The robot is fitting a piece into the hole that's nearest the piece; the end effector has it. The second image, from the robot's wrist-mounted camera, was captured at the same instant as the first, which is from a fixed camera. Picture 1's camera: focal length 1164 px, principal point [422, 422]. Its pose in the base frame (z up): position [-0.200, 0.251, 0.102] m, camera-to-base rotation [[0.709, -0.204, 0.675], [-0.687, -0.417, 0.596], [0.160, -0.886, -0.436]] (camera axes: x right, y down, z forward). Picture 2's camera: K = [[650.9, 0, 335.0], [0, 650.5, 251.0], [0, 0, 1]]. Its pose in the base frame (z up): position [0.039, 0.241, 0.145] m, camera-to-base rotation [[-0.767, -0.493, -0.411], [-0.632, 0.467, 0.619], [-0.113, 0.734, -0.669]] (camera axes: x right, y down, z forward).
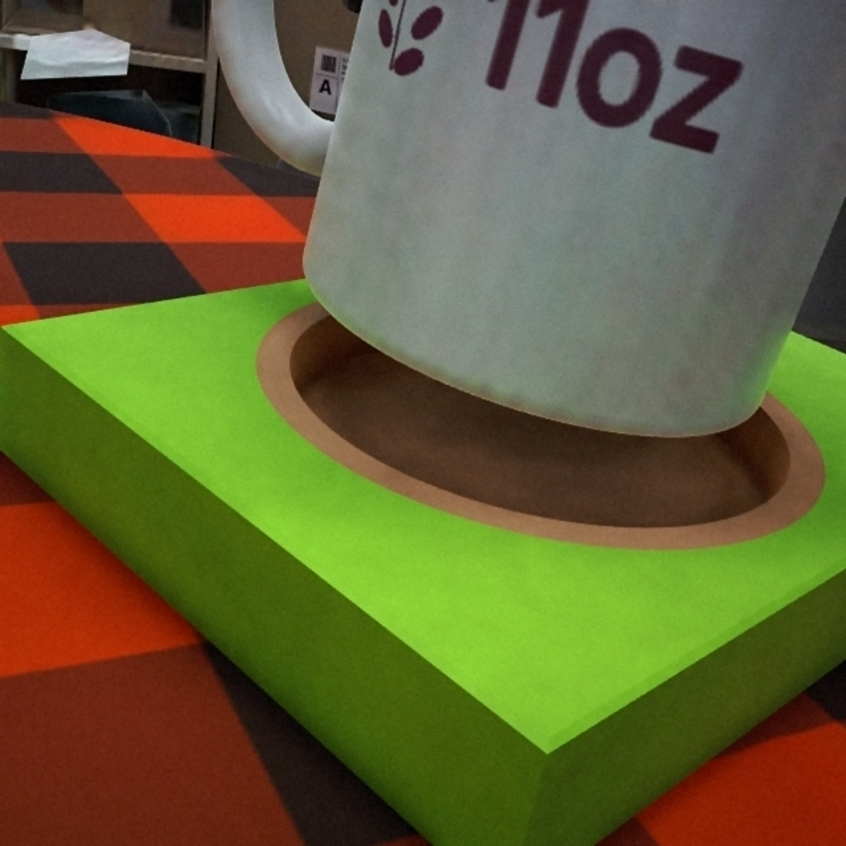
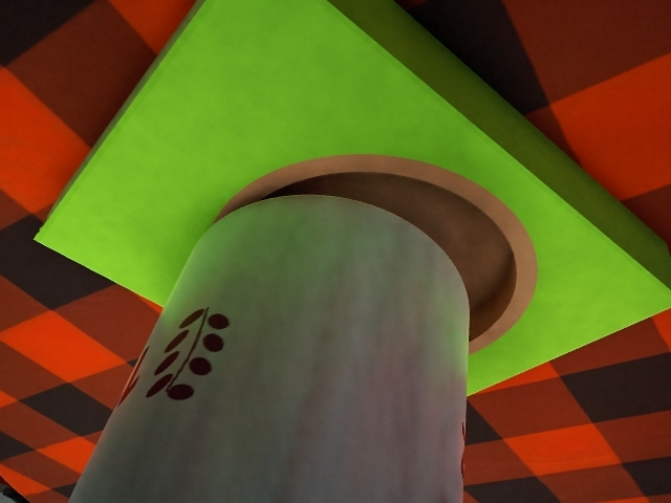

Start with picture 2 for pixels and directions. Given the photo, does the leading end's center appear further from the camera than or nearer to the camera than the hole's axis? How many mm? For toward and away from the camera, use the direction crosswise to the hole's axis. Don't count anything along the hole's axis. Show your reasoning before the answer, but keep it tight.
Picture 2: leading end at [325, 302], hole at [366, 282]
Picture 1: leading end at [526, 331], hole at [538, 392]
Let g be the gap along the axis, d the offset away from picture 2's camera, and s the offset to the right in picture 2
s ≈ -11.2 mm
In picture 2 it looks 7.2 mm out along the axis: 0.77 g + 0.64 d + 0.02 s = 7.2
In picture 1 it looks -4.3 mm across the axis (right is positive): -1.0 d = -4.3
Solving: g = 6.1 mm, d = 4.3 mm
So: 4.3 mm further
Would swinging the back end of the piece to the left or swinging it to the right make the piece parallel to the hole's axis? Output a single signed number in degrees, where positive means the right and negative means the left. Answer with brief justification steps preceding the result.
Leading end at [325, 302]
50 mm back along its center line: [289, 455]
If it were straight, that would be at [299, 466]
The difference has a component of 10.8 px to the left
At about 4.19 px/mm, that's 10.8 / 4.19 = 2.6 mm
Its back end leans asin(2.6 / 50) = 3° that way, so its leading end points to the right
So: +3
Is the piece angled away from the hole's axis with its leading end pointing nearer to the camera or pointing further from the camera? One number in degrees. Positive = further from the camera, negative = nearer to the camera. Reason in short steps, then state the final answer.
If it were straight, the piece would be seen about 53° from end-on
It's seen about 47° from end-on
Its back end leans 53 - 47 = 6° nearer to the camera, so its leading end points further from the camera
So: +6
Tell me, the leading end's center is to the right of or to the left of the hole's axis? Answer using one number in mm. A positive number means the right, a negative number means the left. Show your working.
Leading end at [325, 302], hole at [366, 282]
Gap along the axis ≈ 6.1 mm
Pushed straight in, it lands at [327, 286]
Its miss has a component of 38.0 px to the left
Scale that way ≈ 3.38 px/mm
Offset = 38.0 / 3.38 = 11.2 mm
So: -11.2
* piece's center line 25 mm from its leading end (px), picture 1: [570, 196]
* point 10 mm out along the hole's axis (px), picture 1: [550, 338]
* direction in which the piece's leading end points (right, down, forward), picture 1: [-0.26, 0.88, 0.40]
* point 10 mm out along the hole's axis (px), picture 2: [363, 309]
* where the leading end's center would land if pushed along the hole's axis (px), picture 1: [520, 363]
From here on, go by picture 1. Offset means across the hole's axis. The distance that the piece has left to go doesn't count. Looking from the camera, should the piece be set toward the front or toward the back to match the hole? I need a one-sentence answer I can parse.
It should be set toward the front.
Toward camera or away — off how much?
11.3 mm away from the camera.
